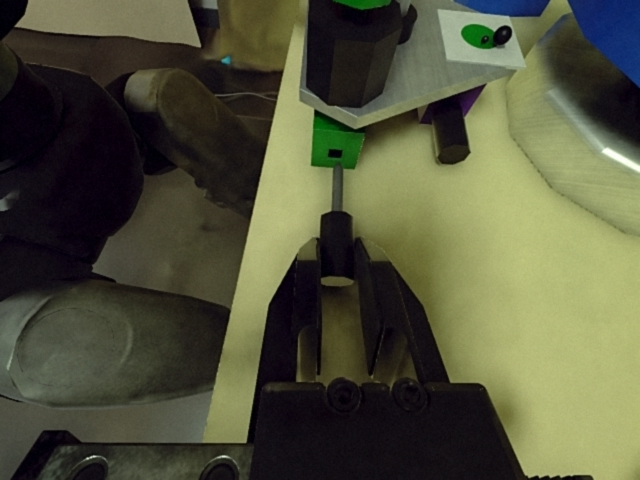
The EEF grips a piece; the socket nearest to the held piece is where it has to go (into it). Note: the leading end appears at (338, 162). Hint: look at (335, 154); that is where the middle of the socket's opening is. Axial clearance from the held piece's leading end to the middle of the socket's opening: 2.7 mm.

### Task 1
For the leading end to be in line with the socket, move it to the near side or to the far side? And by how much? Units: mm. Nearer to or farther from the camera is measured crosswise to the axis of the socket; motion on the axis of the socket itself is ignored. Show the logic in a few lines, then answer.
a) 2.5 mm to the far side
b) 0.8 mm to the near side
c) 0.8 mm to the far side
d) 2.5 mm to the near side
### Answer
Leading end at (338, 162), socket at (335, 154)
Gap along the axis ≈ 2.7 mm
Pushed straight in, it lands at (338, 158)
Its miss has a component of 3.6 px to the far side
Scale that way ≈ 1.42 px/mm
Offset = 3.6 / 1.42 = 2.5 mm
Answer: d

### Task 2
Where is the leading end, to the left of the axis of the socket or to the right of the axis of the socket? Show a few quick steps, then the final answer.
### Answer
Leading end at (338, 162), socket at (335, 154)
Gap along the axis ≈ 2.7 mm
Pushed straight in, it lands at (338, 158)
Its miss has a component of 3.4 px right
Scale that way ≈ 2.15 px/mm
Offset = 3.4 / 2.15 = 1.6 mm
Answer: right

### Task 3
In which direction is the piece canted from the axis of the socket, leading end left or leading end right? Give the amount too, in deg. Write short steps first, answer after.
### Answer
Leading end at (338, 162)
50 mm back along its center line: (335, 264)
If it were straight, that would be at (334, 264)
The difference has a component of 1.3 px right
At about 2.51 px/mm, that's 1.3 / 2.51 = 0.5 mm
Its back end leans asin(0.5 / 50) = 1° that way, so its leading end points left
Answer: left, 1°

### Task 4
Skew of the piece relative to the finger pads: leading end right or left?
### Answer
right
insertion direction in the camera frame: [0.06, -0.92, 0.40]
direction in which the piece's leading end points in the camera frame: [0.05, -0.92, 0.40]
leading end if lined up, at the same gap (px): (334, 159)
